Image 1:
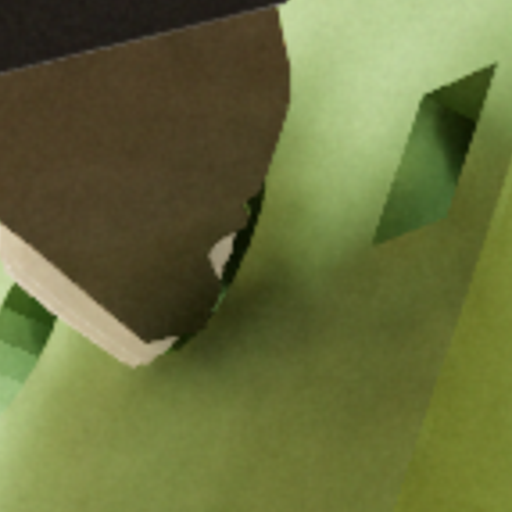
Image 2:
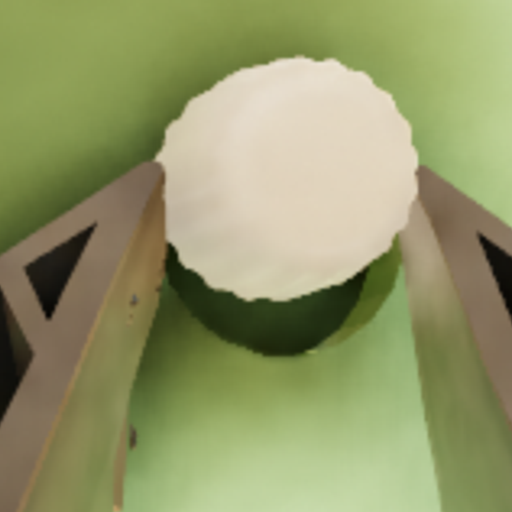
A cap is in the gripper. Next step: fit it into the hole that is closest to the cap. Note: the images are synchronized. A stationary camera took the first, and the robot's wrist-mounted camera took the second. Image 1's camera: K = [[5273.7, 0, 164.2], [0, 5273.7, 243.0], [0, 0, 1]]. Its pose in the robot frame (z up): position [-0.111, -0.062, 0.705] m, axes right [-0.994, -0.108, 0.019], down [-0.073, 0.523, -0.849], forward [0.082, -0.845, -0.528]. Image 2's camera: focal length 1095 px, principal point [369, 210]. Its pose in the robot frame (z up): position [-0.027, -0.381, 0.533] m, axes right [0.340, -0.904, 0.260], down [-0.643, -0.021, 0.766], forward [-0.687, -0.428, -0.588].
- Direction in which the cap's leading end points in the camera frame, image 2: [-0.31, 0.07, 0.95]
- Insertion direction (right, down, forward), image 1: [0.86, 0.41, 0.30]
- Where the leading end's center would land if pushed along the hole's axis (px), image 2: [263, 190]
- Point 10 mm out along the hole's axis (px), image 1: [96, 198]
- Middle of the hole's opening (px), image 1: [208, 251]
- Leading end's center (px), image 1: [177, 279]
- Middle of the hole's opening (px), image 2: [285, 228]
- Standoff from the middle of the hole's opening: 1.2 mm
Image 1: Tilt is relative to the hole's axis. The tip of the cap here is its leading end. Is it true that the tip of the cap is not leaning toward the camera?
Yes
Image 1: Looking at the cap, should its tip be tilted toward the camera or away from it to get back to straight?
toward
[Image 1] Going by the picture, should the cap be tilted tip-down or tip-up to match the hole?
tip-up
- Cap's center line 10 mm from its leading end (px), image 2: [304, 172]
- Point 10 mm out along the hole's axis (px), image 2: [323, 200]
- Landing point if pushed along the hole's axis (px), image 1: [191, 285]
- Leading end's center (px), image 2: [267, 187]
